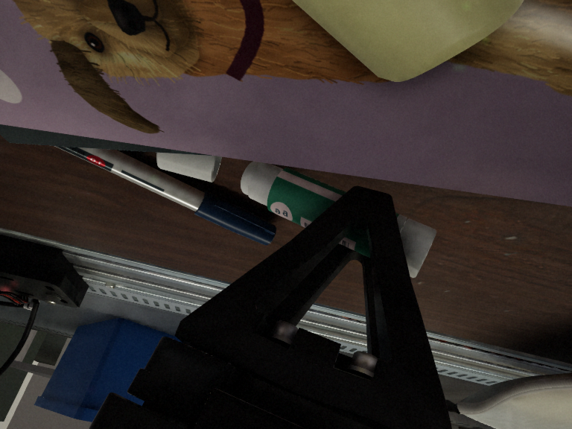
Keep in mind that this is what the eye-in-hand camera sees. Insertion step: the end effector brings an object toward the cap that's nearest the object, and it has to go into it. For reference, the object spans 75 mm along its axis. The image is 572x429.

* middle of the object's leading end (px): [249, 176]
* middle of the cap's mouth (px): [218, 158]
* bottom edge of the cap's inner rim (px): [213, 179]
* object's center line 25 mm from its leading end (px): [302, 199]
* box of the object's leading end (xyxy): [239, 159, 259, 192]
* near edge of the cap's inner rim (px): [215, 157]
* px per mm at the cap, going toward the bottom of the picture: 2.6
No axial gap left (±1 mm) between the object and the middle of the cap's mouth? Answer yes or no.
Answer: no
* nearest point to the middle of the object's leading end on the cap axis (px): [251, 167]
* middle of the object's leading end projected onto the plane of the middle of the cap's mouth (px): [218, 168]
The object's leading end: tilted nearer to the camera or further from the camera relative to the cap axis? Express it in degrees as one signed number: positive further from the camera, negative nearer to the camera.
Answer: 23
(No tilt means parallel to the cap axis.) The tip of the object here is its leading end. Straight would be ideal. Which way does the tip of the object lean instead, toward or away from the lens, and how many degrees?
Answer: Away from the lens, 23°
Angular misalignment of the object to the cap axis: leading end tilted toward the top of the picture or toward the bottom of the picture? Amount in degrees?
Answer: up, 8°
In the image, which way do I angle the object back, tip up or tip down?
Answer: Tip down
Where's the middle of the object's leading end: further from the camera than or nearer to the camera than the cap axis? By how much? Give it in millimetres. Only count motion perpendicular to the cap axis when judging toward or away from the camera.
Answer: Hard to tell from this view: probably between 2.0 mm nearer and 11.0 mm further. A closer look or another angle would help.
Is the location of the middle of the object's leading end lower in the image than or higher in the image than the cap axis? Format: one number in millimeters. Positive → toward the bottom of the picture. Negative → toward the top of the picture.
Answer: 3.8
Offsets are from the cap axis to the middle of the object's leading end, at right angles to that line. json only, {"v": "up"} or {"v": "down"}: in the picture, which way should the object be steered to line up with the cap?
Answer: {"v": "up"}
